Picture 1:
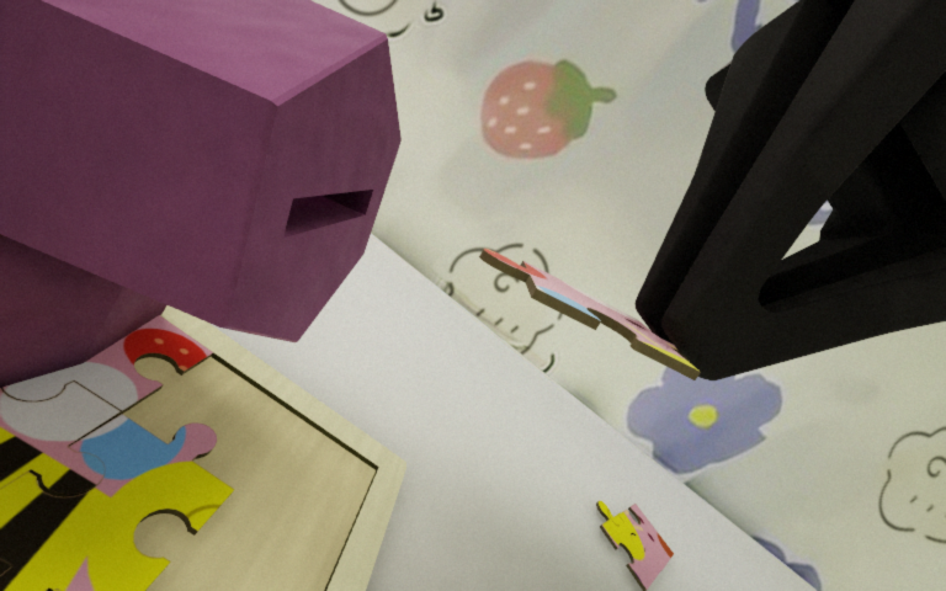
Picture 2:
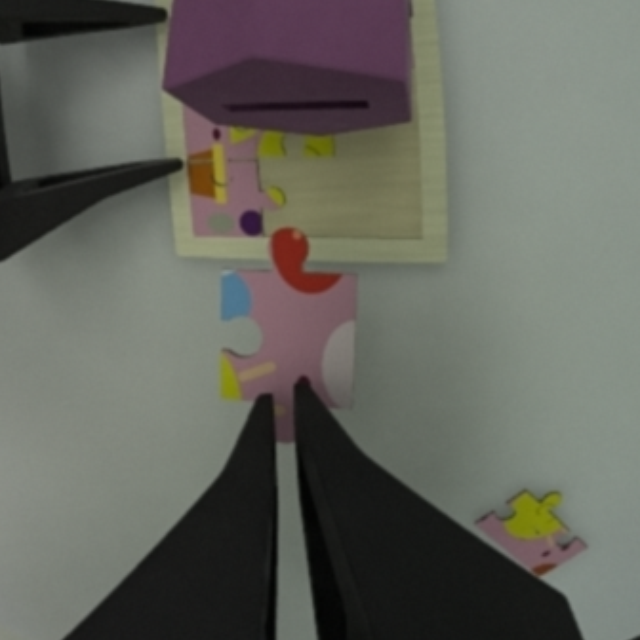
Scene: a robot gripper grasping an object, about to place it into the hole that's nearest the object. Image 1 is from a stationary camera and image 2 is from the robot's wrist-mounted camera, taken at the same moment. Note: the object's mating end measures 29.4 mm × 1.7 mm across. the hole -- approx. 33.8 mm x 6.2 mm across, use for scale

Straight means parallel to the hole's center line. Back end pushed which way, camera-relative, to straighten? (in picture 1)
Toward the camera.
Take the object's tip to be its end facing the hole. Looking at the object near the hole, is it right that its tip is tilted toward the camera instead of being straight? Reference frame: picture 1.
Yes
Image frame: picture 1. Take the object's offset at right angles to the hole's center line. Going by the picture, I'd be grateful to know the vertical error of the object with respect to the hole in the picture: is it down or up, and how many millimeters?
Up, 3.1 mm
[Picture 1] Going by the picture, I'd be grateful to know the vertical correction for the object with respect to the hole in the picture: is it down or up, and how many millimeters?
Down, 3.1 mm
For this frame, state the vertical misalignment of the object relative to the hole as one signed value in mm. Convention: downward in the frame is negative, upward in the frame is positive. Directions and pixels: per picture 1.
+3.1 mm
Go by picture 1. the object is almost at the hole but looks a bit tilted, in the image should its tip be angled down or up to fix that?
its tip should be angled down.
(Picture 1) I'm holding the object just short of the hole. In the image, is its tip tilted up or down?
Up
